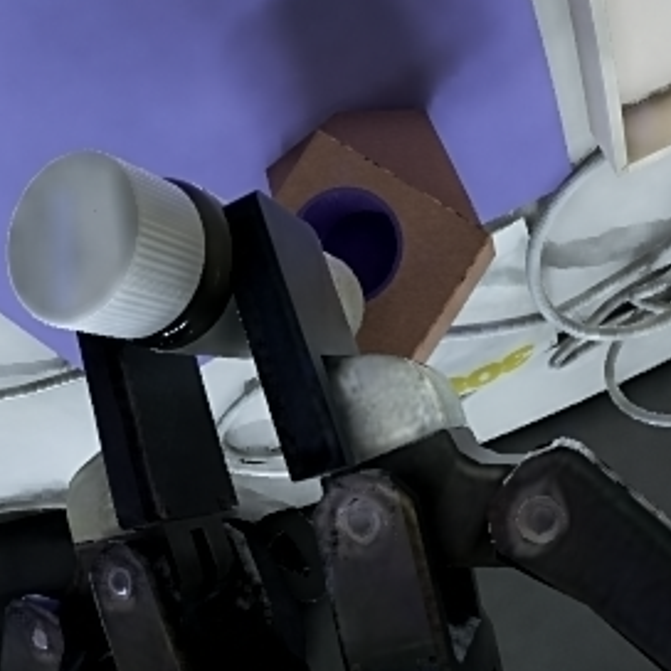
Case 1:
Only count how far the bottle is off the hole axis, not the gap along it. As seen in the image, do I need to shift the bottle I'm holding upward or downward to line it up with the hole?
upward

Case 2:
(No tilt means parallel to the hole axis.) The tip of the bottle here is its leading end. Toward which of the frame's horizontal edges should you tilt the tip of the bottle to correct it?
Toward the top edge

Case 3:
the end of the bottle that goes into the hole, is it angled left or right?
right

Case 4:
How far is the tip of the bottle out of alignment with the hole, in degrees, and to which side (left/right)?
4.7 degrees, right
